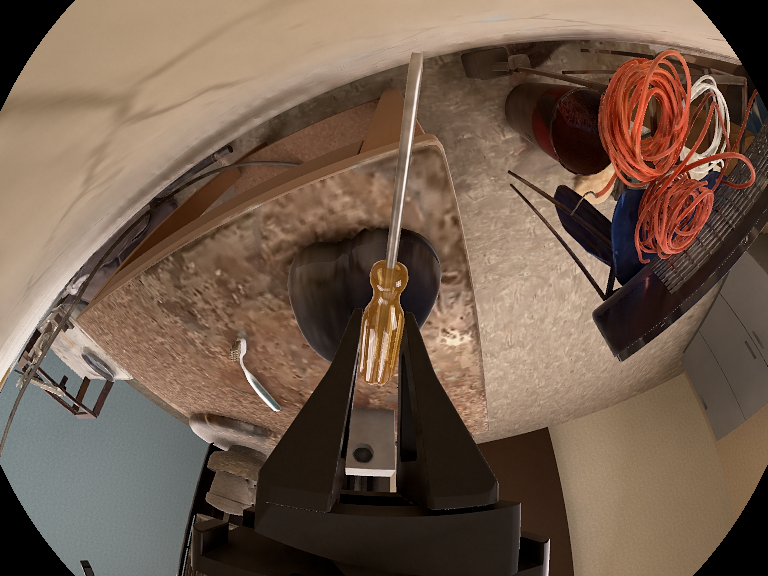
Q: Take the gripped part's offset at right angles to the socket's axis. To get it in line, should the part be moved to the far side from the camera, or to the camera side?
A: To the camera side, 2 mm.

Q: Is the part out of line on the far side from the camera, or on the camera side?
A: On the far side from the camera, 2 mm.

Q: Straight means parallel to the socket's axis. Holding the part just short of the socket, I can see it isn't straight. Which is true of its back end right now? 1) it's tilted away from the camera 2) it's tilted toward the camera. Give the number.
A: 1
